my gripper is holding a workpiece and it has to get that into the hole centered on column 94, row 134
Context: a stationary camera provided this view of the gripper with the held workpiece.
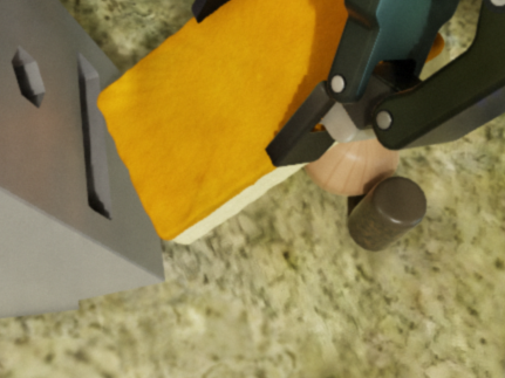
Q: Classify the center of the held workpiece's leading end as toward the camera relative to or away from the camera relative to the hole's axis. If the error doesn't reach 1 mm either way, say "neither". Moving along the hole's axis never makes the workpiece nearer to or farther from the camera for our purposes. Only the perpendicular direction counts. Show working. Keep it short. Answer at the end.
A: Leading end at x=135, y=171, hole at x=94, y=134
Gap along the axis ≈ 19.8 mm
Pushed straight in, it lands at x=89, y=183
Its miss has a component of 17.7 px toward the camera
Scale that way ≈ 0.91 px/mm
Offset = 17.7 / 0.91 = 19.5 mm
=> toward
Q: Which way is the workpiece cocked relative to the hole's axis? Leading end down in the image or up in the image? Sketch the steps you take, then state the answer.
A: Leading end at x=135, y=171
50 mm back along its center line: x=238, y=95
If it were straight, that would be at x=260, y=139
The difference has a component of 48.4 px up in the image
At about 2.72 px/mm, that's 48.4 / 2.72 = 17.8 mm
Its rear end leans asin(17.8 / 50) = 21° that way, so its leading end points down in the image
=> down
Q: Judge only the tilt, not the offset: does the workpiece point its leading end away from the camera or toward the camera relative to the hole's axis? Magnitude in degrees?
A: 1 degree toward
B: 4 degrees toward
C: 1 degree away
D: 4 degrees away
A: D
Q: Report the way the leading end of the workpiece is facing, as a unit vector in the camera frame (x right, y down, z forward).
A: [-0.77, 0.56, 0.30]
